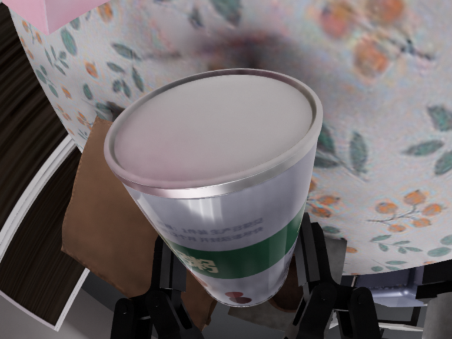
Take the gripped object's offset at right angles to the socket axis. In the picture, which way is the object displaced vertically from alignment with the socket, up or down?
Down
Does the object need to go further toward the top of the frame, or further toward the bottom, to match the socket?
Further toward the top
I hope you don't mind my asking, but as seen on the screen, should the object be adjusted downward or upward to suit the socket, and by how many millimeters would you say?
Upward, 5.0 mm
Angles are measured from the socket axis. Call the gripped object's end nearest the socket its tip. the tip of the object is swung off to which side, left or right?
left
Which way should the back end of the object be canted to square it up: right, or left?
It should be canted left.
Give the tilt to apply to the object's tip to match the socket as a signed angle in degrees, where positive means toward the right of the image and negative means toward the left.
+12°
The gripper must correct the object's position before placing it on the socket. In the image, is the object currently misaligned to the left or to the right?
To the left
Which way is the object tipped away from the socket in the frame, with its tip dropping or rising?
dropping
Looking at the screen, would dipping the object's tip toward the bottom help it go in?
No
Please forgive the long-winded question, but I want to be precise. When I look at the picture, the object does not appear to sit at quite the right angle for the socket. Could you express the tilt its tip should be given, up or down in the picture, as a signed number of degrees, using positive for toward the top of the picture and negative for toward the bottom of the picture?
+4°
